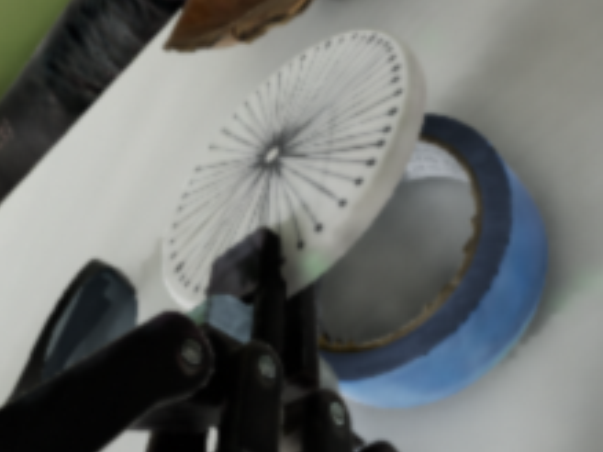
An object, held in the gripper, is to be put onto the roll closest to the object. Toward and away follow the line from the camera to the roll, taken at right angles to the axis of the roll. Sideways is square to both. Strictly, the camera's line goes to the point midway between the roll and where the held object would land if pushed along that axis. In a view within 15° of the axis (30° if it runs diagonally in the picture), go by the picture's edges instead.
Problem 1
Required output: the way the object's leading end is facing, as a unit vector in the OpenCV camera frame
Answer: [0.67, 0.56, 0.49]

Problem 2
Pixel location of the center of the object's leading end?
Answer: x=288, y=170

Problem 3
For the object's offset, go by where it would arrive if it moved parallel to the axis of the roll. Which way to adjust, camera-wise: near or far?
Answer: Near.

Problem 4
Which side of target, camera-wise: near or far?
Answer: Far.

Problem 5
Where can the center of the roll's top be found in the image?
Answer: x=364, y=233

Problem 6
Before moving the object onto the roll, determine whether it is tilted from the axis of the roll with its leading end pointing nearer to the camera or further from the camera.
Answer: nearer

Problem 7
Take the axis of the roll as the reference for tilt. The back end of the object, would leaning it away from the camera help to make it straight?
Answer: No

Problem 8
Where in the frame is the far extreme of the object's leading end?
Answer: x=240, y=131

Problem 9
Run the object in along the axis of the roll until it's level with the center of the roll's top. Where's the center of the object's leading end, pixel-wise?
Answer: x=337, y=211

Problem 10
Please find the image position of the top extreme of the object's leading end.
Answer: x=393, y=44

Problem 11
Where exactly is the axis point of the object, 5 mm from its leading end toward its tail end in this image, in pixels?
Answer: x=277, y=161

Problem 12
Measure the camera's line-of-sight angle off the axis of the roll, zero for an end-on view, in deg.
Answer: 46

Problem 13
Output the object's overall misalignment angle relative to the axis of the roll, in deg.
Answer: 7
